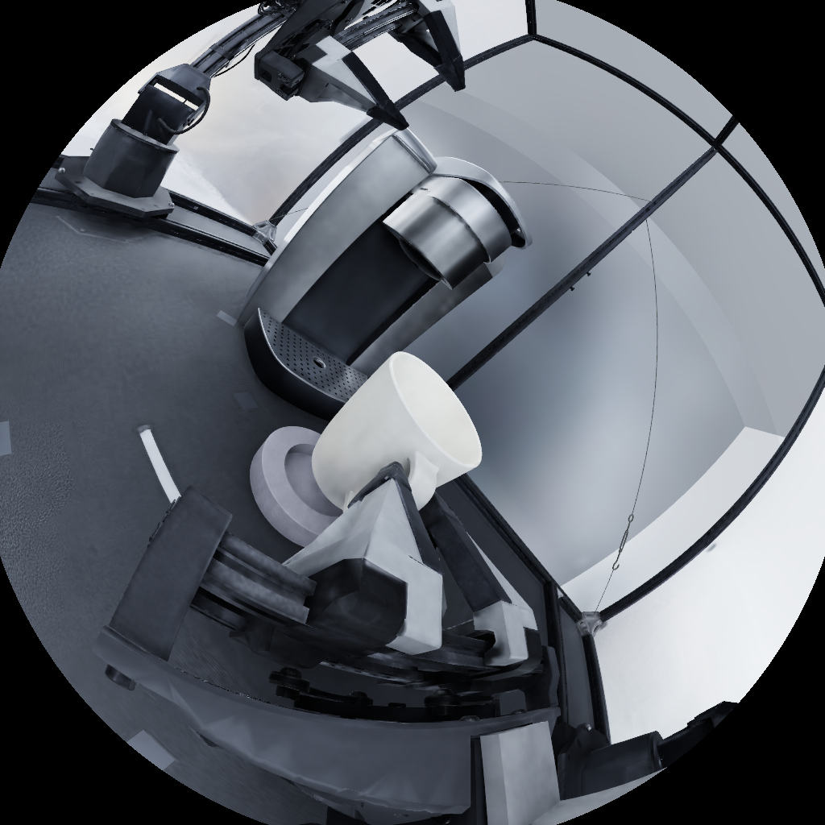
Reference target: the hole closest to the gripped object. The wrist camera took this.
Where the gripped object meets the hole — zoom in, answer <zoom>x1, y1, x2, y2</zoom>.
<zoom>240, 320, 510, 590</zoom>
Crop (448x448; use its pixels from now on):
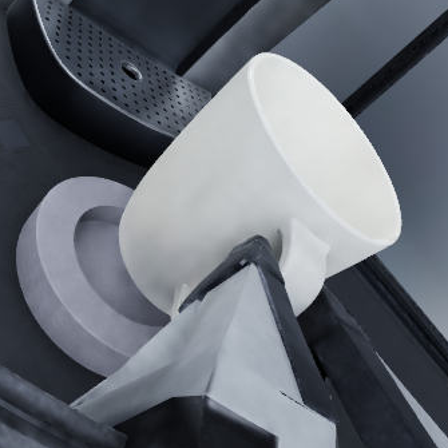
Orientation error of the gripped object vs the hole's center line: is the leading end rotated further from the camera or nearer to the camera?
further
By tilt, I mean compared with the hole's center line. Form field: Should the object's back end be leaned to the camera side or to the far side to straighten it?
The back end should be leaned 6.5° to the far side.
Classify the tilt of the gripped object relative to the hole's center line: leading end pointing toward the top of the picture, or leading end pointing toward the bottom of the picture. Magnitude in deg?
up, 3.6 degrees
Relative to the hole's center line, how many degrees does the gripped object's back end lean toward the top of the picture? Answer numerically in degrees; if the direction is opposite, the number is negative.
-3.6
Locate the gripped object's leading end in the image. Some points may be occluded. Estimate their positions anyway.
[176, 258]
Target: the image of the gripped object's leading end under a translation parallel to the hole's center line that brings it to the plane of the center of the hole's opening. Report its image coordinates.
[132, 296]
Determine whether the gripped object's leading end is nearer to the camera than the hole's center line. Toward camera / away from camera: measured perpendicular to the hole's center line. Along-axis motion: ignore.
yes
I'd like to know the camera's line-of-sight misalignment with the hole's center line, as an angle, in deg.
51.2 degrees
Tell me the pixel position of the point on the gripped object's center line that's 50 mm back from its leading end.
[257, 198]
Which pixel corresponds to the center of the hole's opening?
[135, 263]
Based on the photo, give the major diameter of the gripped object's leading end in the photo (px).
140 px
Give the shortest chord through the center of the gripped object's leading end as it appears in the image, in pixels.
91 px
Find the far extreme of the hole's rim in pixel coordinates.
[165, 237]
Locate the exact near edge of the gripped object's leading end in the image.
[139, 293]
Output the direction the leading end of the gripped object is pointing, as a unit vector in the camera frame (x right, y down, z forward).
[-0.73, 0.56, 0.41]
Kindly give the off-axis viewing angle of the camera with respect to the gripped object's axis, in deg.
48.8 degrees
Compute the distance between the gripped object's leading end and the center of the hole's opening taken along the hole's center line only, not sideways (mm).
33.1 mm
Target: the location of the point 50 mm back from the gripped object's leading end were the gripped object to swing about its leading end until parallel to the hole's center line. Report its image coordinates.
[257, 187]
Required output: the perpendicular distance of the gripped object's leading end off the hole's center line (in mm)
21.2 mm
